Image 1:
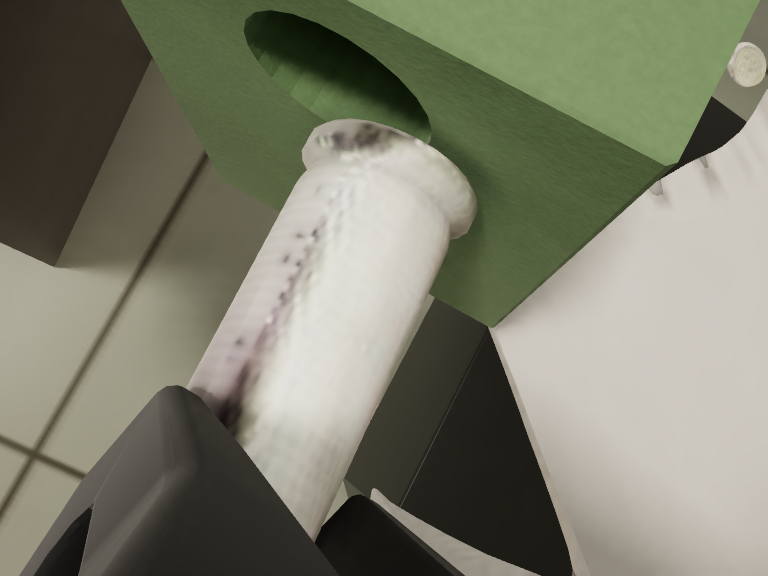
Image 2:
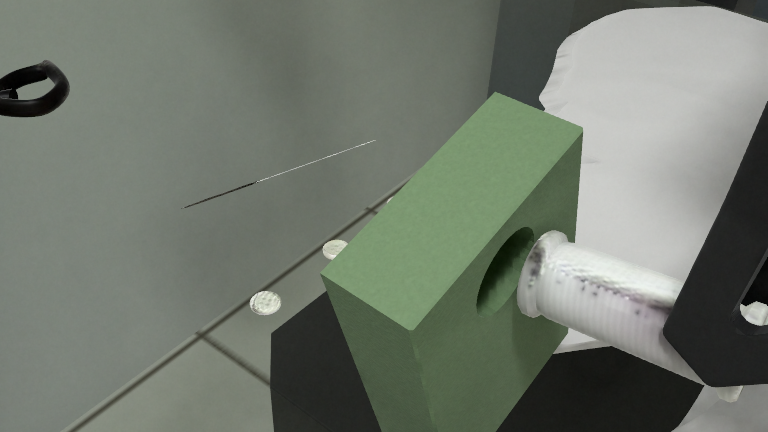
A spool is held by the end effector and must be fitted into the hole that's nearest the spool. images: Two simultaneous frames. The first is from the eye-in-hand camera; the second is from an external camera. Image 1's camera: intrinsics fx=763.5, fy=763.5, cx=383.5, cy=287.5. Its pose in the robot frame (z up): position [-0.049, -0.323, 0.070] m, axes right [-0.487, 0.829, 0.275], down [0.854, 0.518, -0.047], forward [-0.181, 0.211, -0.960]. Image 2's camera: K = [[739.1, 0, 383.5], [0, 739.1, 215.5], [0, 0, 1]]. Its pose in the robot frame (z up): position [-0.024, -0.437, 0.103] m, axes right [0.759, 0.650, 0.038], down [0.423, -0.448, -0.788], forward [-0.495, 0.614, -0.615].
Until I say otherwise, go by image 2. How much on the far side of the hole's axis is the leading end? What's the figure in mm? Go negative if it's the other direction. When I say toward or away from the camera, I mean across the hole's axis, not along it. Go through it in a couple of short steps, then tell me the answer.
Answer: Image 2: leading end at (536, 271), hole at (506, 272)
Image 1: leading end at (395, 171), hole at (337, 86)
Let g be the gap along the axis, d the offset away from image 2's camera, and s the offset downward in image 2
s ≈ -3.7 mm
In image 2 it looks 6.2 mm out along the axis: 0.94 g + 0.33 d = 6.2
In image 1 it looks 10.9 mm across the axis (right is positive): 0.71 d - 0.71 s = 10.9
Solving: g = 2.5 mm, d = 11.7 mm
=> 11.7
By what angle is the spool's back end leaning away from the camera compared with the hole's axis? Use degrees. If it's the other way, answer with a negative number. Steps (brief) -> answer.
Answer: If it were straight, the spool would be seen about 73° from end-on
It's seen about 71° from end-on
Its back end leans 73 - 71 = 2° toward the camera, so its leading end points away from the camera
=> -2
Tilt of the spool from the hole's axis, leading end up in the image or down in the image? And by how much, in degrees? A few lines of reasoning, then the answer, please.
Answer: Leading end at (536, 271)
30 mm back along its center line: (660, 318)
If it were straight, that would be at (653, 333)
The difference has a component of 16.8 px up in the image
At about 4.54 px/mm, that's 16.8 / 4.54 = 3.7 mm
Its back end leans asin(3.7 / 30) = 7° that way, so its leading end points down in the image
=> Down, 7 degrees
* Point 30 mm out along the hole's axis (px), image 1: (190, 324)
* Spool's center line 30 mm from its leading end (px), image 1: (284, 403)
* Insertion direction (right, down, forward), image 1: [0.49, -0.85, 0.18]
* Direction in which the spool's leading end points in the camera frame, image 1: [0.40, -0.87, 0.28]
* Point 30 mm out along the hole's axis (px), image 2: (626, 338)
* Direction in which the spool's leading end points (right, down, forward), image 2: [-0.80, -0.30, 0.52]
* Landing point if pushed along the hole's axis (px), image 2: (527, 266)
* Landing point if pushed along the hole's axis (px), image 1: (405, 153)
